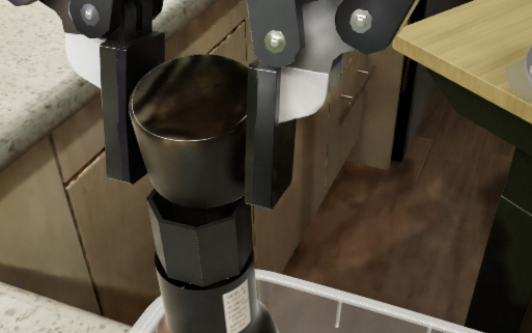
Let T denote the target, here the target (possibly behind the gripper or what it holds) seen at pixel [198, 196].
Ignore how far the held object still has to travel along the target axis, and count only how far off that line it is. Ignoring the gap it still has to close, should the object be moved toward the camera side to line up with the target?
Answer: Yes
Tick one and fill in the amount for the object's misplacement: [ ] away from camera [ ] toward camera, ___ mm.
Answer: Away from camera, 6 mm
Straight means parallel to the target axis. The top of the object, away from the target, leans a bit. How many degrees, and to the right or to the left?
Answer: 5° to the left
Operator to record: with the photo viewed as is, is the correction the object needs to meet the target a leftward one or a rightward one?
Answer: Leftward
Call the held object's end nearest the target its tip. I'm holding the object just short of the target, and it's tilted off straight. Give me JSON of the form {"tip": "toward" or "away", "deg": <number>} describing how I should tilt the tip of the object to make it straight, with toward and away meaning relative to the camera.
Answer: {"tip": "toward", "deg": 10}
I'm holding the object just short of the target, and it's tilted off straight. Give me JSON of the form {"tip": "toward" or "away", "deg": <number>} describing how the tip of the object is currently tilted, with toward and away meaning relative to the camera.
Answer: {"tip": "away", "deg": 10}
